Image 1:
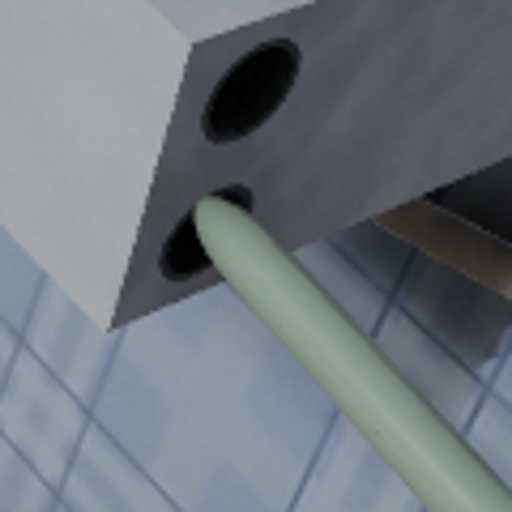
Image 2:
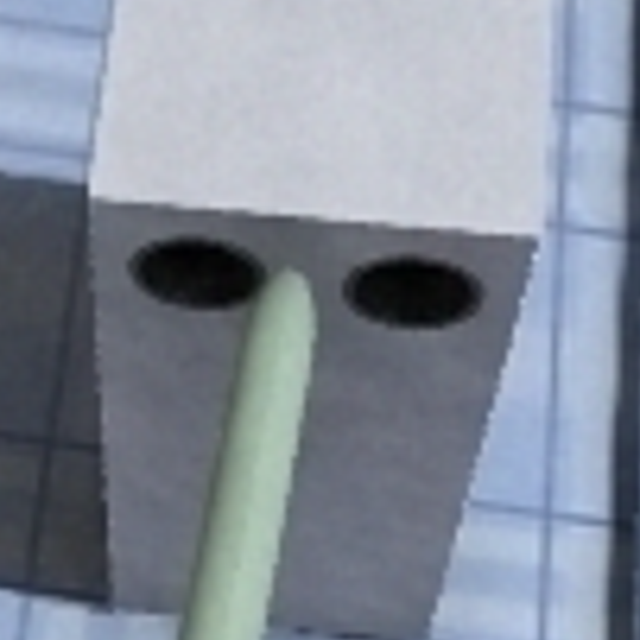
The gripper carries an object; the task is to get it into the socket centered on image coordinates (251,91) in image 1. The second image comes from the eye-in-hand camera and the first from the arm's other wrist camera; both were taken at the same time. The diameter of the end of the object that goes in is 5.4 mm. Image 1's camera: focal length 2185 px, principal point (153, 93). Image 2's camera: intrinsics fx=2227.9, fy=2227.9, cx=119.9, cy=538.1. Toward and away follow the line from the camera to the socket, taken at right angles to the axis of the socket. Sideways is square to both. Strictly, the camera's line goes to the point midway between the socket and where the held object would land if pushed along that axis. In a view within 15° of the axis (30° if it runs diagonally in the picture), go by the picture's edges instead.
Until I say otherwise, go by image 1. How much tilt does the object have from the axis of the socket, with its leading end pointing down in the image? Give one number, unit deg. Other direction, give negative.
-3.7
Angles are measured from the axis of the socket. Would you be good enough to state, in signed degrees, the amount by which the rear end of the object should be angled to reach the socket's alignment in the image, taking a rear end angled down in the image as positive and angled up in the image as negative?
-3.7°
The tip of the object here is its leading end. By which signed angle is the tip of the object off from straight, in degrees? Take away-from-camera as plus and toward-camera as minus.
-2.5°
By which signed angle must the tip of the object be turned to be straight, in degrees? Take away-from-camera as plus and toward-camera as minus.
+2.5°
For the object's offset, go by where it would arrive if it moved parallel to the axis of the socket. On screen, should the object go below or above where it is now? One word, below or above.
above
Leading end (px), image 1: (199, 201)
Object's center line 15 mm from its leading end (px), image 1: (317, 331)
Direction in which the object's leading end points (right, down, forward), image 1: [-0.59, -0.65, 0.48]
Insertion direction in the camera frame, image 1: [-0.62, -0.59, 0.52]
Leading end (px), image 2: (290, 270)
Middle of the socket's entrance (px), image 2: (412, 293)
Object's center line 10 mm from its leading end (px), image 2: (266, 393)
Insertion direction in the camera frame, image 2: [0.12, -0.91, 0.41]
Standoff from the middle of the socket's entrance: 0.15 cm
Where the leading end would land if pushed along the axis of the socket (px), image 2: (291, 252)
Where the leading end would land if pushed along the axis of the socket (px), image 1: (188, 189)
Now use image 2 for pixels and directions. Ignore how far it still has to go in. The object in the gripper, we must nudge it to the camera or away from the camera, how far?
Away from the camera, 4.4 mm.
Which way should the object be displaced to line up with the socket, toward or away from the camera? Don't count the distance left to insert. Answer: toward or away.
away
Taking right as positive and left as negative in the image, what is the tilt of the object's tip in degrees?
4.4°
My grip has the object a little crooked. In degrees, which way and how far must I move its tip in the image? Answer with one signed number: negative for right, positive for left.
4.4°
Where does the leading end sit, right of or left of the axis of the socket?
Left
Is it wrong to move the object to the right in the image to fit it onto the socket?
No
